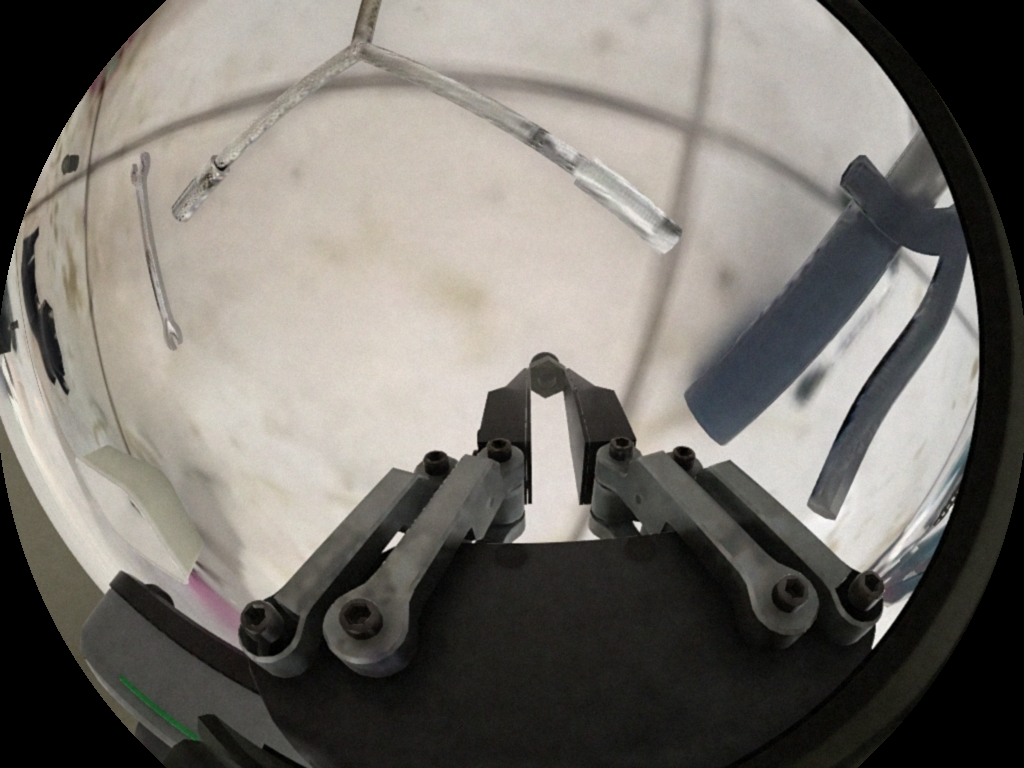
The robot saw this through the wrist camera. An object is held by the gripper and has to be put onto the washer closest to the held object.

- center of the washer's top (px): (545, 368)
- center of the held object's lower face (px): (546, 373)
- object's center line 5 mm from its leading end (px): (546, 379)
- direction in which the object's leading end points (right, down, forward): [0.04, -0.43, 0.90]
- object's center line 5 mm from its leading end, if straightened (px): (546, 378)
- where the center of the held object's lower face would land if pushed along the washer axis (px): (545, 365)
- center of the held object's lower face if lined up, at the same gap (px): (545, 377)
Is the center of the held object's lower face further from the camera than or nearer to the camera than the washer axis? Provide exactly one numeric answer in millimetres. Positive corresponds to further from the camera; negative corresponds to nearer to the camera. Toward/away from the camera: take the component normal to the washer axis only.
-1.5
